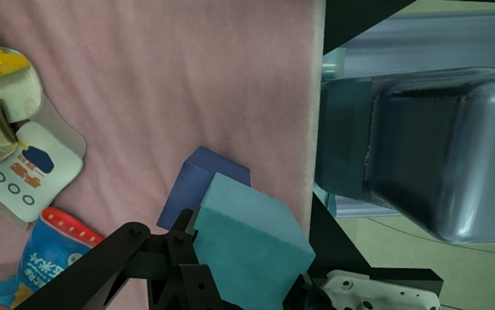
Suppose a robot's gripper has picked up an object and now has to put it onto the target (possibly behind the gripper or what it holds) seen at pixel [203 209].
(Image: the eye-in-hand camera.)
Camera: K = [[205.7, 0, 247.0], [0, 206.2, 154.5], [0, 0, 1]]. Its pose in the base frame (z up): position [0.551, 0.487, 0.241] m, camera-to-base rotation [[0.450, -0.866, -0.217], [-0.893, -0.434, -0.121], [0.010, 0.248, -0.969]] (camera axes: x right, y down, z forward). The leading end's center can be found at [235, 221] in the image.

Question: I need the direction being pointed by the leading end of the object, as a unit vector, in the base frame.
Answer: [-0.08, 0.00, -1.00]
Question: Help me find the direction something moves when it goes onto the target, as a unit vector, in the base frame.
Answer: [0.00, 0.00, -1.00]
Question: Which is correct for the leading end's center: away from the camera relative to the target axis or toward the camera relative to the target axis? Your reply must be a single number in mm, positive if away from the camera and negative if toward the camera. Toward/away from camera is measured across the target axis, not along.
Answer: 1.6
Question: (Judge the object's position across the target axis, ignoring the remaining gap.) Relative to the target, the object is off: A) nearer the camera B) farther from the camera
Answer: B
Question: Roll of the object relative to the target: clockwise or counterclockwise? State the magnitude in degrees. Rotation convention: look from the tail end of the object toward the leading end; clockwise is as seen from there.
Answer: 0 degrees
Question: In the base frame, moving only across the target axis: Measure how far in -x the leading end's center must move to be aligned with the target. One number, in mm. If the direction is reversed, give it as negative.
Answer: 5.7
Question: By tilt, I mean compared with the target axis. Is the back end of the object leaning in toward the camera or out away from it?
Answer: toward
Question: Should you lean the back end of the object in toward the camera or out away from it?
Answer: away
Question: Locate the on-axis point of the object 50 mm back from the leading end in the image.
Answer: [234, 258]
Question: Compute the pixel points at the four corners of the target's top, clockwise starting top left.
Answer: [184, 160], [253, 192], [219, 252], [155, 225]
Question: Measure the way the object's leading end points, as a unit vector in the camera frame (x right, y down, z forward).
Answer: [-0.05, -0.18, 0.98]
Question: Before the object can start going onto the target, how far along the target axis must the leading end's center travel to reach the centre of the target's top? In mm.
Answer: 6.3 mm
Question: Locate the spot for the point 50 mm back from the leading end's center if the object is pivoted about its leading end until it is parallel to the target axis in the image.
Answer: [232, 263]
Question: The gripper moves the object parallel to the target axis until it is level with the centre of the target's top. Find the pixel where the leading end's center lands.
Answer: [235, 217]
